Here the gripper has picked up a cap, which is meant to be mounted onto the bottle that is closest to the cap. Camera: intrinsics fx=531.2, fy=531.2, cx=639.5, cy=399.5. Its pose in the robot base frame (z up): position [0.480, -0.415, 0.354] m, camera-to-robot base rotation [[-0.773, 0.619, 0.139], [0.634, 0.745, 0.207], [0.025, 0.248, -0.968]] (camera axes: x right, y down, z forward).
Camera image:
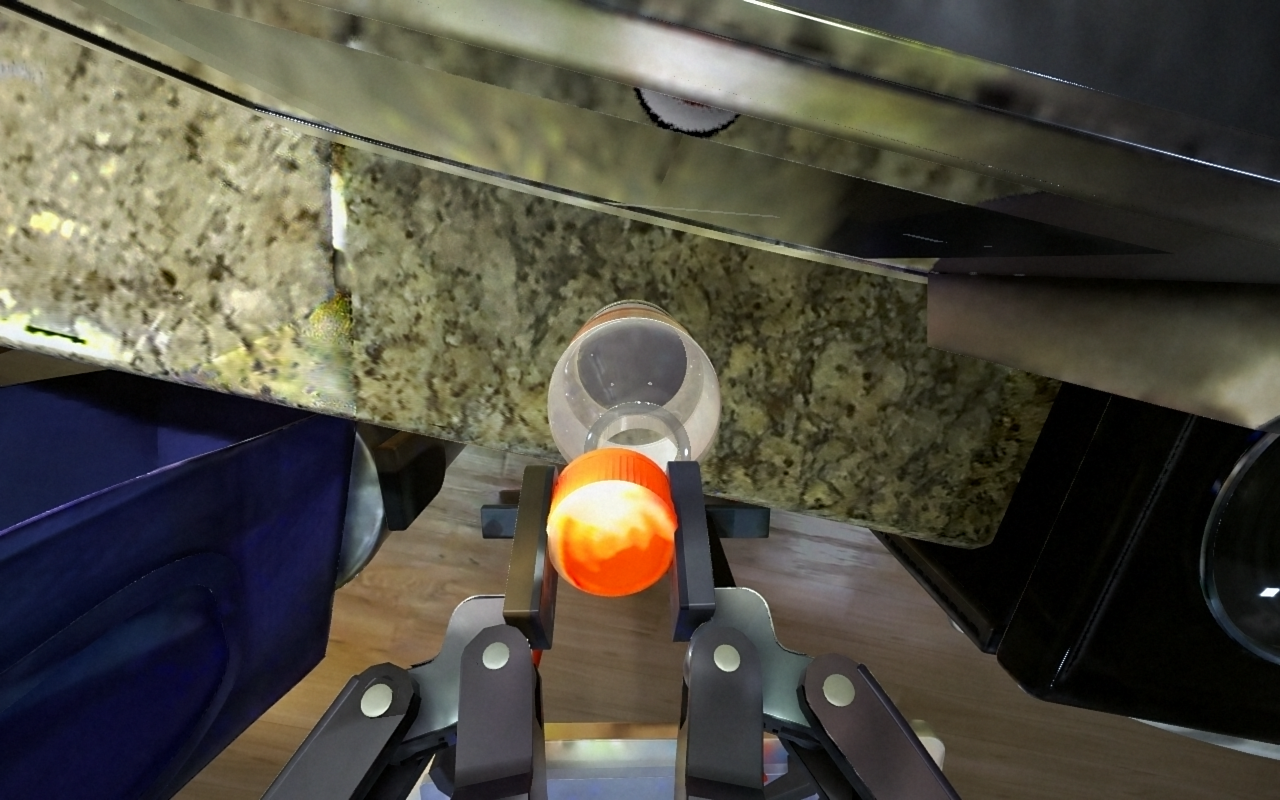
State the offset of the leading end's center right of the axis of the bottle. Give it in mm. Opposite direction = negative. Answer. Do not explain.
-6.6

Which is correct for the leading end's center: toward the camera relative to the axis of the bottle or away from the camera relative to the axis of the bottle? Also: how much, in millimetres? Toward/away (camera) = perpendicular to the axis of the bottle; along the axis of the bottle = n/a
Toward, 0.2 mm

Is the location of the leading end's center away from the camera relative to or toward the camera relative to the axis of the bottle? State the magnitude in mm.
Toward, 0.2 mm

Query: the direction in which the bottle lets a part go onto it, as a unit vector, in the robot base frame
[0.00, 0.00, -1.00]

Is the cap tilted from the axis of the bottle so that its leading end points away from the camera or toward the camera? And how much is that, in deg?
Toward, 4°

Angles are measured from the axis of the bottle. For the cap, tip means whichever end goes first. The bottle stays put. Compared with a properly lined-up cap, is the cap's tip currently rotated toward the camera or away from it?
The tip is rotated 4° toward the camera.

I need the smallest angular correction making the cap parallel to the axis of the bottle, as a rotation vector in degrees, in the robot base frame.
[4, -2, 0]

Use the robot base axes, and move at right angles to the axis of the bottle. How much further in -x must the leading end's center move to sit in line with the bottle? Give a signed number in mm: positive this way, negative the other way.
4.9

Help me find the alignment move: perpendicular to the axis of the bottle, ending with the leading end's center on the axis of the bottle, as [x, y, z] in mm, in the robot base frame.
[-4.9, 4.4, 0.0]

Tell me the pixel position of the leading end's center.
(613, 503)

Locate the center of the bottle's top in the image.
(637, 454)

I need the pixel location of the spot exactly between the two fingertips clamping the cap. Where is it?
(614, 478)

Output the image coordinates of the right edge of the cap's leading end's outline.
(673, 502)

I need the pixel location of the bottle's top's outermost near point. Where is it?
(637, 402)

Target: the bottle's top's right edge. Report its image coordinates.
(691, 454)

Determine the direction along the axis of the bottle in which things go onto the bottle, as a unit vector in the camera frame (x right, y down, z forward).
[-0.02, -0.25, 0.97]

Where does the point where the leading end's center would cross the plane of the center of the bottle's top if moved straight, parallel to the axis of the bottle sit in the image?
(615, 454)

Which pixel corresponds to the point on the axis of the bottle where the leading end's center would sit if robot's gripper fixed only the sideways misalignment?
(640, 504)
